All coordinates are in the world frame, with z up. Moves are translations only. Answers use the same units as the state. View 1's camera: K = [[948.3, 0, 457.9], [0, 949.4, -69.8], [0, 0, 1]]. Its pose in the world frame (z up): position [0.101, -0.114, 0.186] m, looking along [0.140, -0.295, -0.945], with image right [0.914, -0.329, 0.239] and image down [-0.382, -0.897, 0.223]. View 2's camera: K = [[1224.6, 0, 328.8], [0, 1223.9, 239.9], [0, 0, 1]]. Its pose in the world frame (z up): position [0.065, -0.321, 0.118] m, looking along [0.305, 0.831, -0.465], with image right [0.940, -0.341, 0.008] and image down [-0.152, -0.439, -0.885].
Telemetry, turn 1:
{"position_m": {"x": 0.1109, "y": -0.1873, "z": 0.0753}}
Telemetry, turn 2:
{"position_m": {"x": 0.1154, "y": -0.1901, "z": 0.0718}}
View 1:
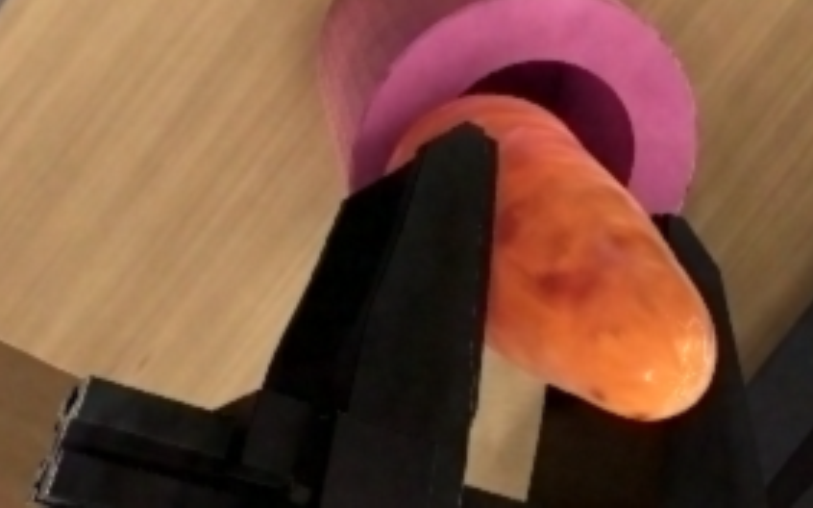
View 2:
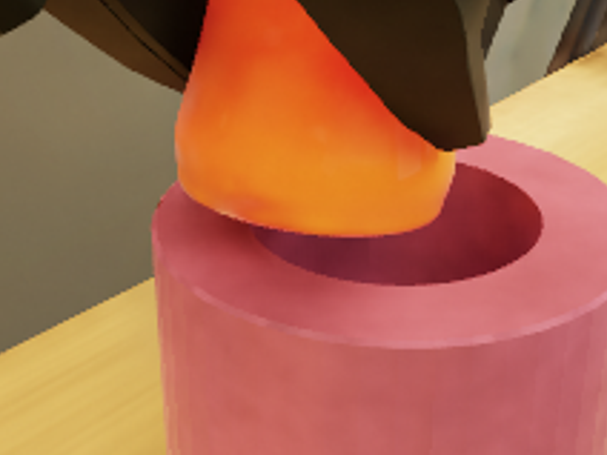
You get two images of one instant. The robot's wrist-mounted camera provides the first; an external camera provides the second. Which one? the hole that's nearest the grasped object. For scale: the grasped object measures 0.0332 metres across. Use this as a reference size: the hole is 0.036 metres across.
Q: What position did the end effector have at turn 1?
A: {"x": 0.1109, "y": -0.1873, "z": 0.0753}
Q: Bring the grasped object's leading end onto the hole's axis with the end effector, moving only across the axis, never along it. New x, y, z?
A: {"x": 0.1259, "y": -0.1918, "z": 0.0718}
